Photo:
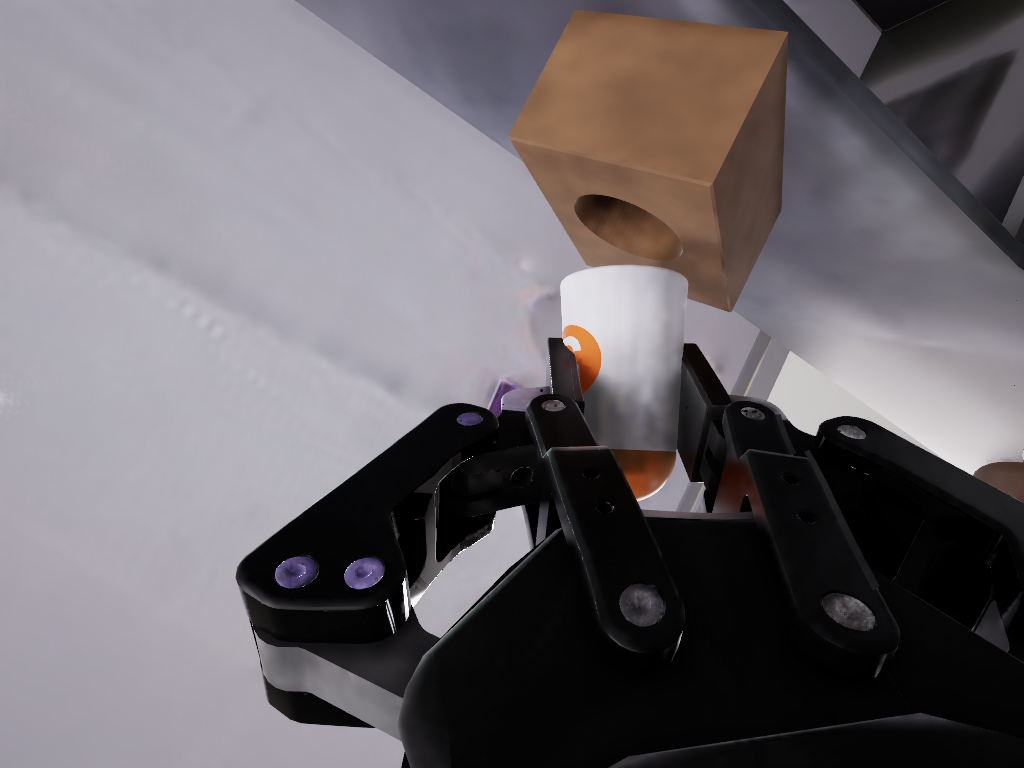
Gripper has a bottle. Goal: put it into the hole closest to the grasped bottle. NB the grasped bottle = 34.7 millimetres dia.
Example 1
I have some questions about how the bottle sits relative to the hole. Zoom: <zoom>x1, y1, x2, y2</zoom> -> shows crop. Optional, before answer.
<zoom>380, 0, 850, 470</zoom>
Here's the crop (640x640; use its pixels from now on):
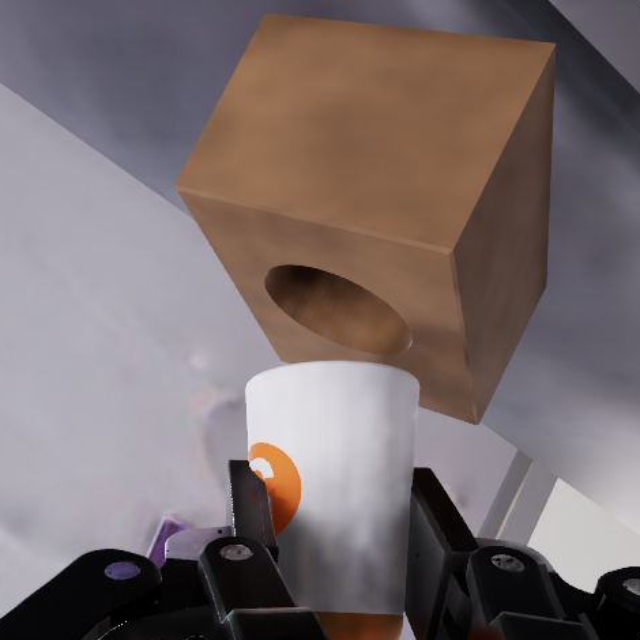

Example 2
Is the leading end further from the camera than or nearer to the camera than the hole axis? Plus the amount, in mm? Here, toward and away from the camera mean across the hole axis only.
Nearer, 14.8 mm

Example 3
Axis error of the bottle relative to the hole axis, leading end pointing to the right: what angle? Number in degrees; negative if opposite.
-25

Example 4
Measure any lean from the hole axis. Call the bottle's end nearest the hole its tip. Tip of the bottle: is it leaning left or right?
Left.

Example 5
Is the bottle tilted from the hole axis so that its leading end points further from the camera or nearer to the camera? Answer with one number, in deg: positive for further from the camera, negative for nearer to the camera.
1
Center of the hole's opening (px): [336, 312]
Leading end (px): [331, 386]
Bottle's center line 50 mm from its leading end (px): [327, 632]
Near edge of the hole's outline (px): [350, 280]
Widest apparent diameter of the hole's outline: 161 px
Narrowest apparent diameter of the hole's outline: 63 px
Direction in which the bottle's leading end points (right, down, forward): [0.04, -0.99, 0.12]
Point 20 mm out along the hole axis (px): [296, 390]
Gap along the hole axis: 20.3 mm
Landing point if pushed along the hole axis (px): [374, 299]
